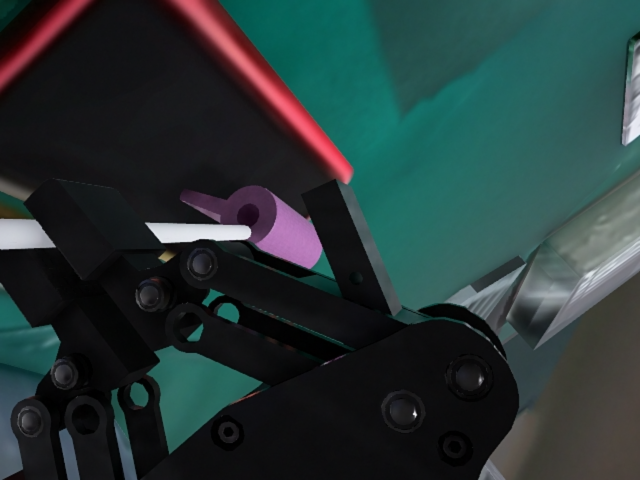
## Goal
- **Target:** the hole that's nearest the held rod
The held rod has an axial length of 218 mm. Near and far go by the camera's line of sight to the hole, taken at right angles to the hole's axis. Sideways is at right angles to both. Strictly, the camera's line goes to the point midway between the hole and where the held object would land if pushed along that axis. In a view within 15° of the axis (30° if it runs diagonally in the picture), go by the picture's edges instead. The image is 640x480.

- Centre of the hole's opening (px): (248, 215)
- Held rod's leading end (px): (245, 232)
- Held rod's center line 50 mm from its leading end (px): (182, 232)
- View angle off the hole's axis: 34°
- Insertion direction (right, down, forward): [0.37, 0.27, 0.89]
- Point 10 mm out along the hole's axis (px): (233, 206)
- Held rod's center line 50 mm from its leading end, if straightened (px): (155, 179)
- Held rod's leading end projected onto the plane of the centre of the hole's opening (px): (247, 233)
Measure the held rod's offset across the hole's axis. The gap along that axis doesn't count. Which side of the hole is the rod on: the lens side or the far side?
the lens side
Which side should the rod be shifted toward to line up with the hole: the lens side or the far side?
the far side
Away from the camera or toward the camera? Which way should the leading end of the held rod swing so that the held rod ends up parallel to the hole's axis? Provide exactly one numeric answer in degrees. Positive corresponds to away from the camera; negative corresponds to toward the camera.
-18
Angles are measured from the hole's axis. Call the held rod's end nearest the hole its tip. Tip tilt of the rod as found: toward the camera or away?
As found, the tip is tilted 18° away from the camera.
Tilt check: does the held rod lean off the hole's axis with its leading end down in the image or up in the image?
Up
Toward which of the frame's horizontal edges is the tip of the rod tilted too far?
Toward the top edge
